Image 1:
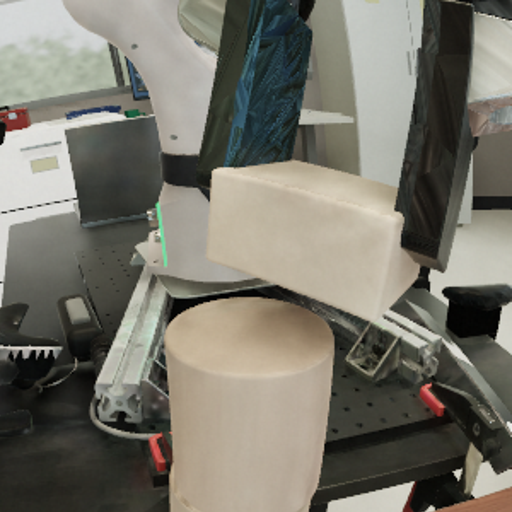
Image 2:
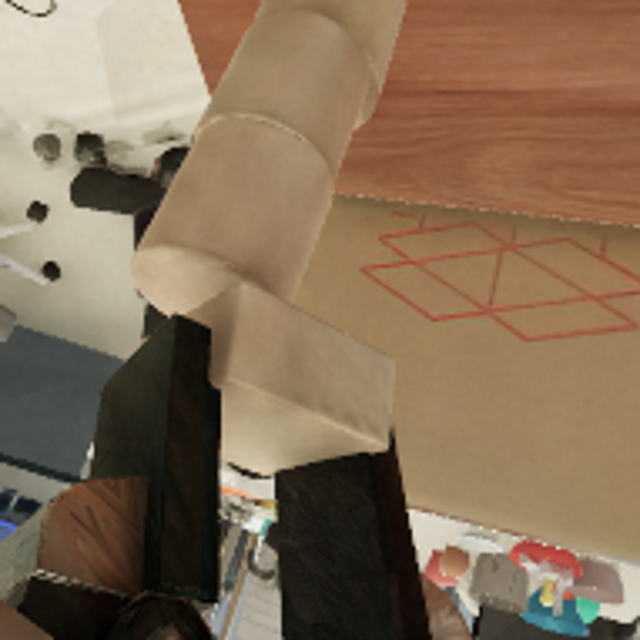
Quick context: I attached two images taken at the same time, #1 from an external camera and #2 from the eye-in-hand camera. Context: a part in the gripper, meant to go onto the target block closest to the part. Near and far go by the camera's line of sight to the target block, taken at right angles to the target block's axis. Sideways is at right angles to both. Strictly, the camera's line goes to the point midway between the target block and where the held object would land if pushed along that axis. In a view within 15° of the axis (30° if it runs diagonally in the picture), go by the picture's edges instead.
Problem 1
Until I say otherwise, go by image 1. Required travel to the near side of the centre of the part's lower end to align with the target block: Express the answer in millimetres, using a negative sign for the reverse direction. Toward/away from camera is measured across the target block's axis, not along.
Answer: 8.0
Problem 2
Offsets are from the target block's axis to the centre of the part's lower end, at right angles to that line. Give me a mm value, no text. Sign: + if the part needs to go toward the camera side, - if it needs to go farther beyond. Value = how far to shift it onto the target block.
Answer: 8.0
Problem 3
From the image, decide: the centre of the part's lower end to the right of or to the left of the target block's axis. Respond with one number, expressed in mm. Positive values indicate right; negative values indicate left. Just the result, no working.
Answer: 12.1
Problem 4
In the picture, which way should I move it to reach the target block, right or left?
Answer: left
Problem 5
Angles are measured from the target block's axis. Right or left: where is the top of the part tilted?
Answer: right
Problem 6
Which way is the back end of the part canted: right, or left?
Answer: It's canted right.
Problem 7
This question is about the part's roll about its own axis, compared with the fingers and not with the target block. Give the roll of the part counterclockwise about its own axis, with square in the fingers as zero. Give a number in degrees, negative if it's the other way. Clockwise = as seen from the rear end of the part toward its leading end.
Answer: 0
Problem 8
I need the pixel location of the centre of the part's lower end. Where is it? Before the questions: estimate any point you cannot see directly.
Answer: (320, 269)
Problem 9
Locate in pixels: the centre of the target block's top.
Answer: (249, 329)
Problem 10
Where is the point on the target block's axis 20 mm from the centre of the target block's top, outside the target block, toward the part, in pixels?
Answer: (244, 208)
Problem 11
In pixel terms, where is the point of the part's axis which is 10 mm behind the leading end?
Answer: (329, 211)
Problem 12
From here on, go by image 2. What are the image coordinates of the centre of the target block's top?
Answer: (205, 300)
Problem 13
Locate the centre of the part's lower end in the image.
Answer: (264, 347)
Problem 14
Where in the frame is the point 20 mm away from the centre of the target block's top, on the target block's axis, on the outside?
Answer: (160, 402)
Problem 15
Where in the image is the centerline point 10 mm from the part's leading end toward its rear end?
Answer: (253, 406)
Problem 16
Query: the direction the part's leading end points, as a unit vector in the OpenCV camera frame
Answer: [0.16, -0.87, 0.46]
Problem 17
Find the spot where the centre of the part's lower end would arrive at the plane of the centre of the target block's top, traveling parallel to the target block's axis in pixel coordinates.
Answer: (279, 306)
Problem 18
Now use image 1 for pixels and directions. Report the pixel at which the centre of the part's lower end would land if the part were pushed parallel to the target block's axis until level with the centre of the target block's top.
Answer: (319, 313)
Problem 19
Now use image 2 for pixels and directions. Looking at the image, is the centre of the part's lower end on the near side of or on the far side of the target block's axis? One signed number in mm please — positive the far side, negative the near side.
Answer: -8.2
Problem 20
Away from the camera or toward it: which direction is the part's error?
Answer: Toward the camera.
